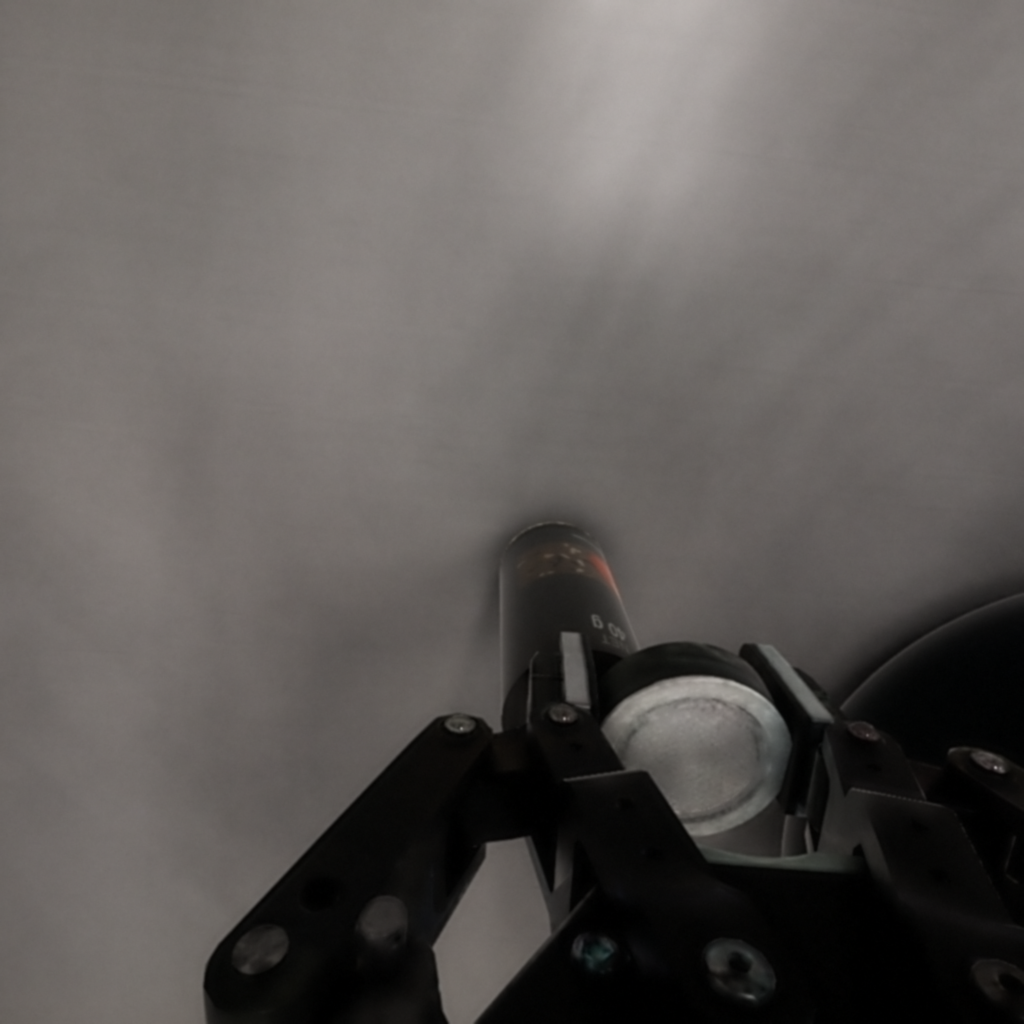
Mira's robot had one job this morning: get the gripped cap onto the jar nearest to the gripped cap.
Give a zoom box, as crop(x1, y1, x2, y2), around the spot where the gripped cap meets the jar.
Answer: crop(380, 410, 950, 980)
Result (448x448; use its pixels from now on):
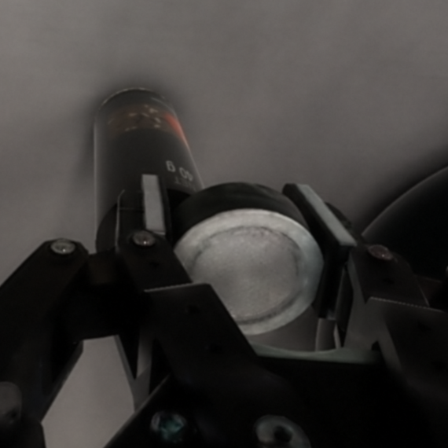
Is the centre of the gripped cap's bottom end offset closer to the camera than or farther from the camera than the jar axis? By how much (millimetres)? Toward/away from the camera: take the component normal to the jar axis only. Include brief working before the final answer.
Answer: Leading end at x=233, y=244, jar at x=158, y=242
Gap along the axis ≈ 18.5 mm
Pushed straight on, it lands at x=217, y=206
Its miss has a component of 19.9 px closer to the camera
Scale that way ≈ 2.66 px/mm
Offset = 19.9 / 2.66 = 7.5 mm
Final answer: Closer, 7.5 mm
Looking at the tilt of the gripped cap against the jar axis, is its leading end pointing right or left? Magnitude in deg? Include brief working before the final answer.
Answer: Leading end at x=233, y=244
10 mm back along its center line: x=241, y=269
If it were straight, that would be at x=242, y=268
The difference has a component of 1.9 px left
At about 3.88 px/mm, that's 1.9 / 3.88 = 0.5 mm
Its tail end leans asin(0.5 / 10) = 3° that way, so its leading end points right
Final answer: Right, 3 deg
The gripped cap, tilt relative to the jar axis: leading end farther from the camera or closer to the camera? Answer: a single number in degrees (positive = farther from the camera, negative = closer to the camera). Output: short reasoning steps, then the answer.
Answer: If it were straight, the gripped cap would be seen about 40° from end-on
It's seen about 41° from end-on
Its tail end leans 41 - 40 = 1° farther from the camera, so its leading end points closer to the camera
Final answer: -1
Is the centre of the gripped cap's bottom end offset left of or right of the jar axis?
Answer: Right
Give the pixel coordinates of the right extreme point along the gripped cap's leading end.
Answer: x=306, y=227
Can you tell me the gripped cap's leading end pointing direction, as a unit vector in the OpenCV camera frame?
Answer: [0.02, -0.37, 0.93]
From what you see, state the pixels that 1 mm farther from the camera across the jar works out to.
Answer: 2.6
